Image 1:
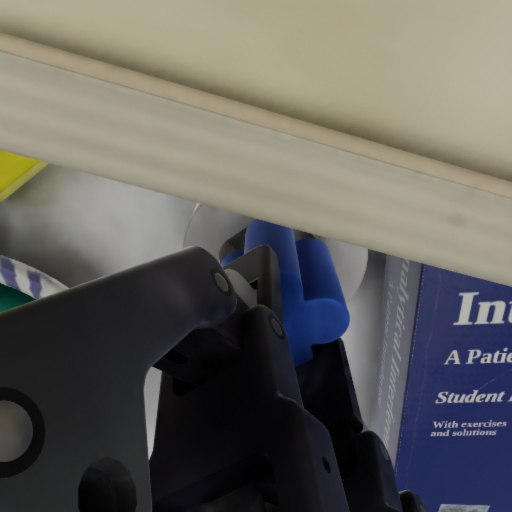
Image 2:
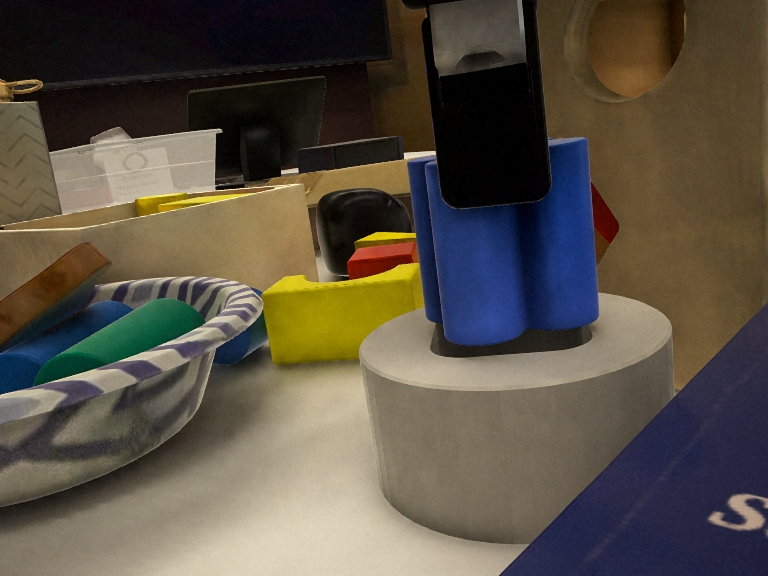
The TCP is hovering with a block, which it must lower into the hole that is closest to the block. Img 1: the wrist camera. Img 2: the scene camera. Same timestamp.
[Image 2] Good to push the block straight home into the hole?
Not yet. Roll the block 19° clockwise, as seen from its back end. Then push it straight in.
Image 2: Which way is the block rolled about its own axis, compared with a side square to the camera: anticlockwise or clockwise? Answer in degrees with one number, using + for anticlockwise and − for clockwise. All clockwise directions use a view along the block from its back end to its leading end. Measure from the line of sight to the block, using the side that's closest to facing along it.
19
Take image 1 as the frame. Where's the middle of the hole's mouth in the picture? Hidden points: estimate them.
[274, 260]
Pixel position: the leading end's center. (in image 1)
[275, 263]
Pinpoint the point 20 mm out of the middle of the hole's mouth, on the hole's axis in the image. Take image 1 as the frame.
[275, 287]
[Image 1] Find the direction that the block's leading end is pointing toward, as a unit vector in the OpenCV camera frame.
[0.01, -0.48, 0.88]
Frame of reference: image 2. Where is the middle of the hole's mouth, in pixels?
[508, 329]
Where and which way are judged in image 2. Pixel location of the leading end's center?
[508, 315]
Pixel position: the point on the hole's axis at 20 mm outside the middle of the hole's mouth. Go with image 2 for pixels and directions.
[500, 249]
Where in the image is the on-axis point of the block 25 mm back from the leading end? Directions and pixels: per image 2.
[497, 214]
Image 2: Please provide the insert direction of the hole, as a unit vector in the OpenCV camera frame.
[0.14, 0.96, 0.23]
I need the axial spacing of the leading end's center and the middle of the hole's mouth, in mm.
3 mm
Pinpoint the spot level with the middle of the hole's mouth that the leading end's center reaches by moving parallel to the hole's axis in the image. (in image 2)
[509, 328]
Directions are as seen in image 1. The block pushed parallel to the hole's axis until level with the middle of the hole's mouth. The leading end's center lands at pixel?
[274, 259]
